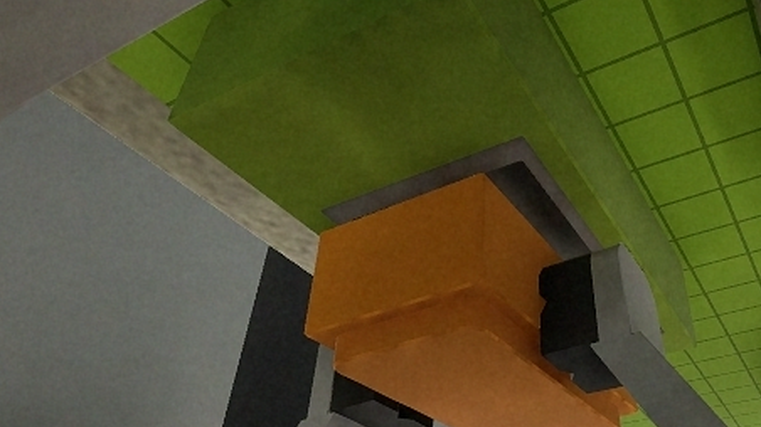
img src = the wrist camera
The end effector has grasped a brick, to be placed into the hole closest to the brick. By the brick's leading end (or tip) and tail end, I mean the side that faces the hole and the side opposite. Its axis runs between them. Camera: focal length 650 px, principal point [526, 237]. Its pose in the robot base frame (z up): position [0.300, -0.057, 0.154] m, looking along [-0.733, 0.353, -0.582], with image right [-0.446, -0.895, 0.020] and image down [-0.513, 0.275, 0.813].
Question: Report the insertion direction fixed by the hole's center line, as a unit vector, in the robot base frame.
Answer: [0.00, 0.00, -1.00]
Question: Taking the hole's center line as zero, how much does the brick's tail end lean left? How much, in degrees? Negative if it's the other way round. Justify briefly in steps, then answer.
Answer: Leading end at [495, 287]
20 mm back along its center line: [497, 385]
If it were straight, that would be at [494, 384]
The difference has a component of 2.6 px right
At about 5.62 px/mm, that's 2.6 / 5.62 = 0.5 mm
Its tail end leans asin(0.5 / 20) = 1° that way, so its leading end points left
Answer: -1
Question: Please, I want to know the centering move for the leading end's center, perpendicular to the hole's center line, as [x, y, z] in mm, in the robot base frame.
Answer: [-11.1, 0.4, 0.0]
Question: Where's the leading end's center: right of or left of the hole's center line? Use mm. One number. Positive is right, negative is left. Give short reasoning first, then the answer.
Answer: Leading end at [495, 287], hole at [518, 281]
Gap along the axis ≈ 7.6 mm
Pushed straight in, it lands at [495, 255]
Its miss has a component of 22.9 px left
Scale that way ≈ 4.79 px/mm
Offset = 22.9 / 4.79 = 4.8 mm
Answer: -4.8
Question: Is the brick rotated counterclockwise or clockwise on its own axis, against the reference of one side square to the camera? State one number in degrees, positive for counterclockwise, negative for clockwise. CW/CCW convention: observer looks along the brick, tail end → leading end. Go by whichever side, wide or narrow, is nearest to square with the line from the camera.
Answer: 29
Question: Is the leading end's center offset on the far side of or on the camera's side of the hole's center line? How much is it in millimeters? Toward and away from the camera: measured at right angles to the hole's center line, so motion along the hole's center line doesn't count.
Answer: Camera's side, 10.0 mm
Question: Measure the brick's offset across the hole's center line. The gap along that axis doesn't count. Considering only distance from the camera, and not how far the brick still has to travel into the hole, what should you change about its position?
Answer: Move it farther from the camera
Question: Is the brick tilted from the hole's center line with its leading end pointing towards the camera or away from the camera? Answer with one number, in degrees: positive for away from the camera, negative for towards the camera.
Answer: -1
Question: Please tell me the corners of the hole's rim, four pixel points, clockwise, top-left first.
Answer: [349, 221], [522, 159], [648, 327], [516, 358]
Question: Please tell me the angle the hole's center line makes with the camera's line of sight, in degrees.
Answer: 58°
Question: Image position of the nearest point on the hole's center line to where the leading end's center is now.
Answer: [519, 312]
